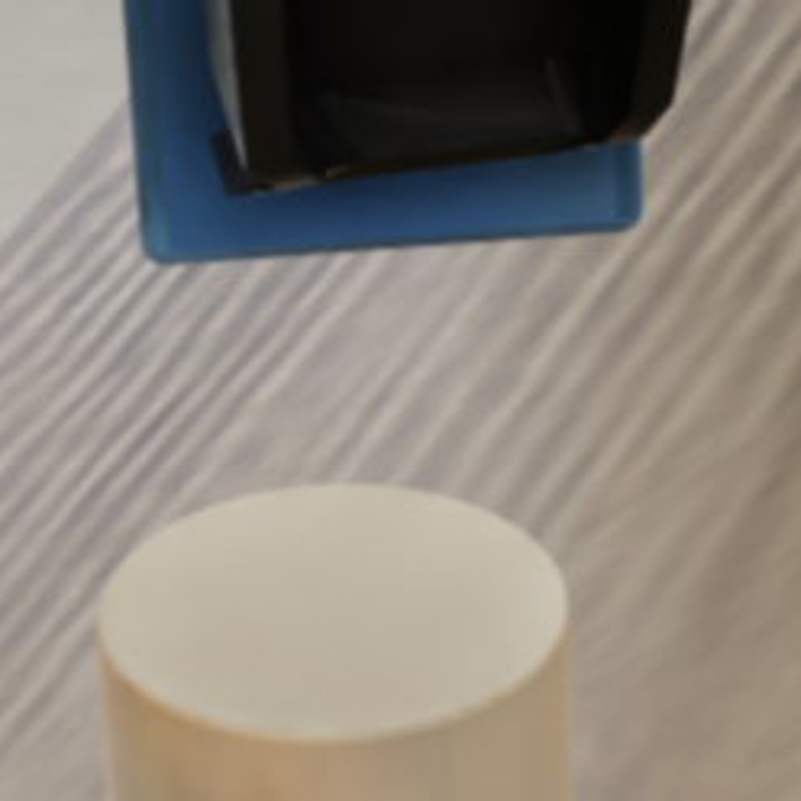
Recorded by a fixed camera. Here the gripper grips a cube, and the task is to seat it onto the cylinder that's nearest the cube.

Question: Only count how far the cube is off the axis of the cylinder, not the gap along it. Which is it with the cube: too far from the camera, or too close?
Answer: Too far from the camera, 2.9 mm.
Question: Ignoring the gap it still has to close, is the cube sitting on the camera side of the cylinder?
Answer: No
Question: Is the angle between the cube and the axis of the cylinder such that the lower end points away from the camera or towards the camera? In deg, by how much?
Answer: away, 0.7°
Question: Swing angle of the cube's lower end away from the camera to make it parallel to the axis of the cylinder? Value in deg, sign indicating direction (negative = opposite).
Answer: -0.7
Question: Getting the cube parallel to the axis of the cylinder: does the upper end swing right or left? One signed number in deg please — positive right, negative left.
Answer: 0.7
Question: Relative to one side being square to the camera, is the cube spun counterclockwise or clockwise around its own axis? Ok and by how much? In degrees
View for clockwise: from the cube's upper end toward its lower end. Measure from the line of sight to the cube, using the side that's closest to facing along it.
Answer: counterclockwise, 1.9°
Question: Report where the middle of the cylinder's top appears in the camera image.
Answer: [331, 602]
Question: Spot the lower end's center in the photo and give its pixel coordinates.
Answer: [380, 131]
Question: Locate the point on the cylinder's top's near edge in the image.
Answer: [335, 735]
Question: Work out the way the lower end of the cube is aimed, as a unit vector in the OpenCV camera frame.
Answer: [0.09, 0.82, 0.56]
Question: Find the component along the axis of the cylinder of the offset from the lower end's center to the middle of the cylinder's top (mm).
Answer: 30.5 mm
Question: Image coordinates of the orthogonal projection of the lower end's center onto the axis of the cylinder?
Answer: [313, 158]
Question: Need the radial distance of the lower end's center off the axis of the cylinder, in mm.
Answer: 4.9 mm
